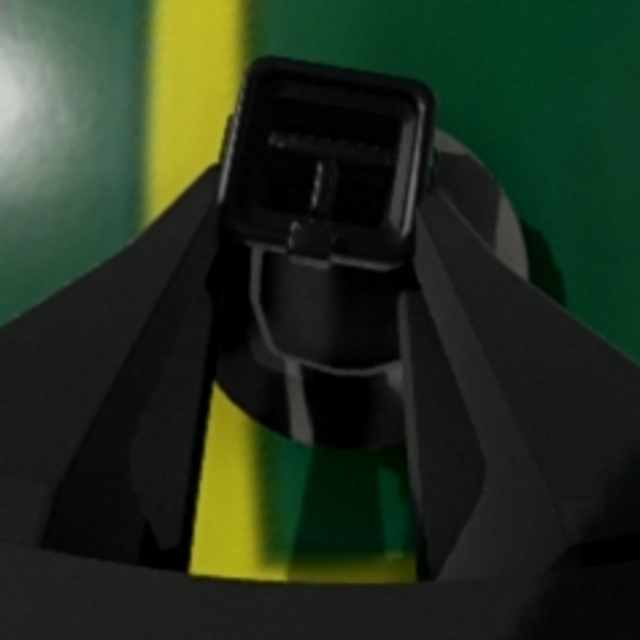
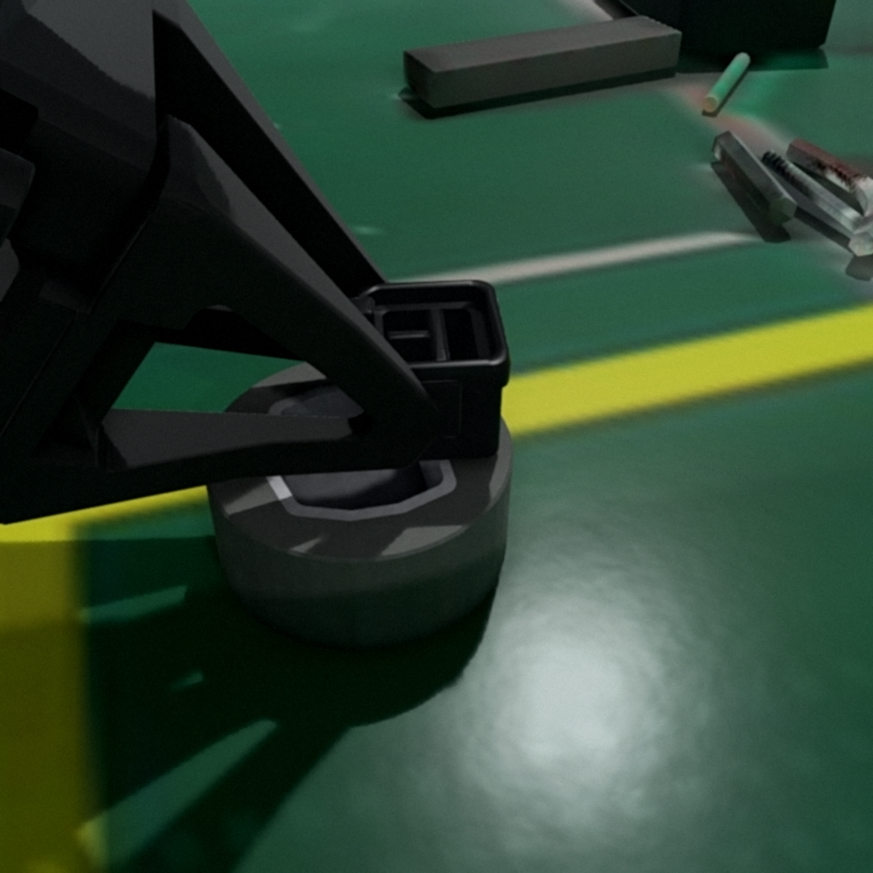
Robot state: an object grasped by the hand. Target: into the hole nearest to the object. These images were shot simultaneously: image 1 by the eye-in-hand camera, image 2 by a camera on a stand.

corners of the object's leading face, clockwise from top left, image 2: (364, 380), (484, 375), (500, 459), (367, 465)
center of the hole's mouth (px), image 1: (354, 275)

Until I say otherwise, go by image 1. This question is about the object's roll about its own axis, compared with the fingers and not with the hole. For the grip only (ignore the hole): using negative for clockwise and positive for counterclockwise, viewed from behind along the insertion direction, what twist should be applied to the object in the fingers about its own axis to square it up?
8°

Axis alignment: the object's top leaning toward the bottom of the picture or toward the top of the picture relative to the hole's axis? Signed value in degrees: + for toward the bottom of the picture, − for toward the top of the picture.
0
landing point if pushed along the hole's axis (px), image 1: (329, 187)
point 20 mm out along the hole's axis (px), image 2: (354, 365)

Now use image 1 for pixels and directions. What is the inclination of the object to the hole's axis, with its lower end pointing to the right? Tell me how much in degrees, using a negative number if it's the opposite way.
1

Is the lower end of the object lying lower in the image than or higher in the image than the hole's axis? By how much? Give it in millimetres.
15.5 mm higher
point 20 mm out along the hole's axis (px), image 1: (359, 265)
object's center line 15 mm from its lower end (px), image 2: (429, 358)
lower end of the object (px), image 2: (429, 418)

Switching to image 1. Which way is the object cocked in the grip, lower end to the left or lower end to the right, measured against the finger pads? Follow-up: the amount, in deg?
3 degrees right
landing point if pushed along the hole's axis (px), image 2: (429, 419)
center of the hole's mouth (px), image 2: (359, 445)
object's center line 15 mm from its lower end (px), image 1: (328, 168)
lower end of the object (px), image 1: (329, 187)

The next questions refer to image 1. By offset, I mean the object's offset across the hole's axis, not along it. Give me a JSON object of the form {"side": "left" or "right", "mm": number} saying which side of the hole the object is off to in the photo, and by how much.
{"side": "left", "mm": 4.5}

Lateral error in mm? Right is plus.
-4.5 mm
